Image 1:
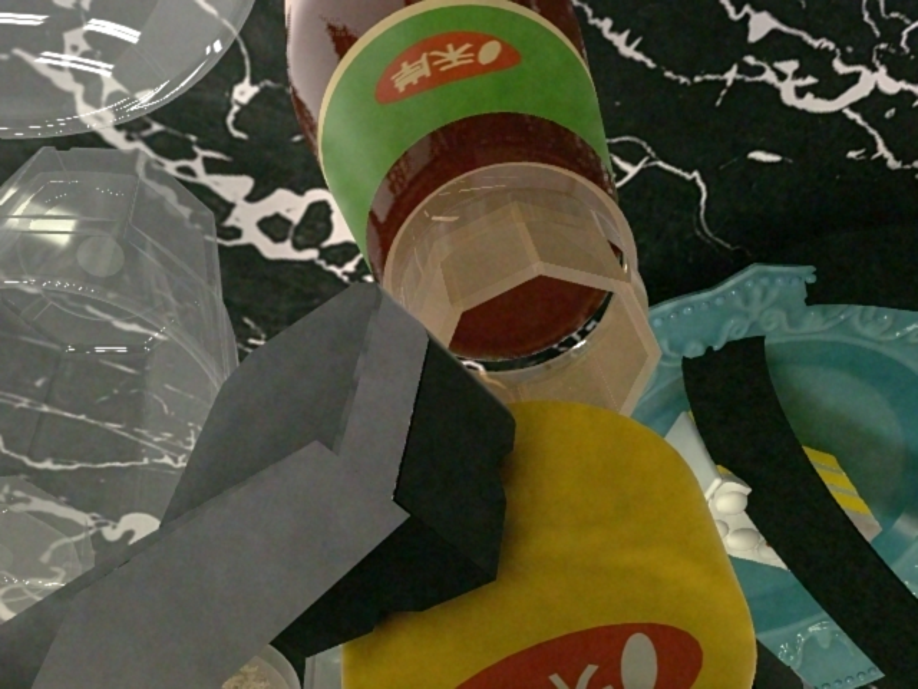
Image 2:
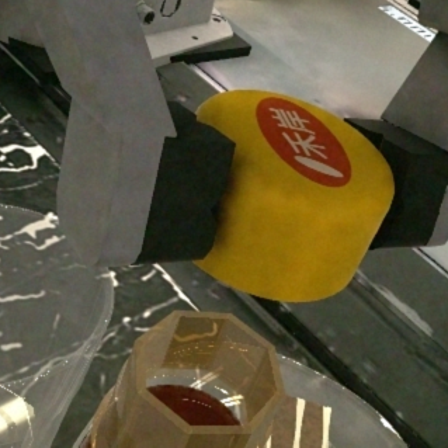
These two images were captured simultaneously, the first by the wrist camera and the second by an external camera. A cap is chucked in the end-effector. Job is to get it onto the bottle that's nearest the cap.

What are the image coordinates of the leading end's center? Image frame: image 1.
[527, 546]

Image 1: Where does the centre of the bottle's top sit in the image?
[542, 368]

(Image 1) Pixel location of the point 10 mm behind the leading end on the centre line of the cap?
[542, 634]

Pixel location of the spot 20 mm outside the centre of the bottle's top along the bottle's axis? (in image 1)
[586, 494]

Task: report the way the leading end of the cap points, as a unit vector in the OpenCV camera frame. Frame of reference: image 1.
[-0.06, -0.53, 0.85]

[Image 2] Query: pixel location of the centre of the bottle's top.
[211, 367]

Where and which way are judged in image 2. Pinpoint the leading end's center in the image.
[261, 230]

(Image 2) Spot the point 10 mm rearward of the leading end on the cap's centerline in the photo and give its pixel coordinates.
[285, 178]

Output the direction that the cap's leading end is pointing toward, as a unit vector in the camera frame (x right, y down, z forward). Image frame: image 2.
[-0.39, 0.82, 0.41]

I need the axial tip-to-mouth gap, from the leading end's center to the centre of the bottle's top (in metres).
0.0246

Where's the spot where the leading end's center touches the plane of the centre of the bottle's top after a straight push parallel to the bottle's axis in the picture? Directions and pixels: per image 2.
[216, 338]

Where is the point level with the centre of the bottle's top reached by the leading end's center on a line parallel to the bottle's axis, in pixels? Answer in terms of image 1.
[483, 382]

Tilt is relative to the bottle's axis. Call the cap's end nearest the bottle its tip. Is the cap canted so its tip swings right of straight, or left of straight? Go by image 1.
Right

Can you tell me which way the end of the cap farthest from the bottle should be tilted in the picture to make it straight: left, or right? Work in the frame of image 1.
Right

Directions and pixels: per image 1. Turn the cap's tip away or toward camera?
toward

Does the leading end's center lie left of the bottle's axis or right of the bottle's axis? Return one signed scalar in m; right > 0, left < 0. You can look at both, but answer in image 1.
-0.0063

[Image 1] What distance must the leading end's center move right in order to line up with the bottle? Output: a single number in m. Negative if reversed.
0.0063
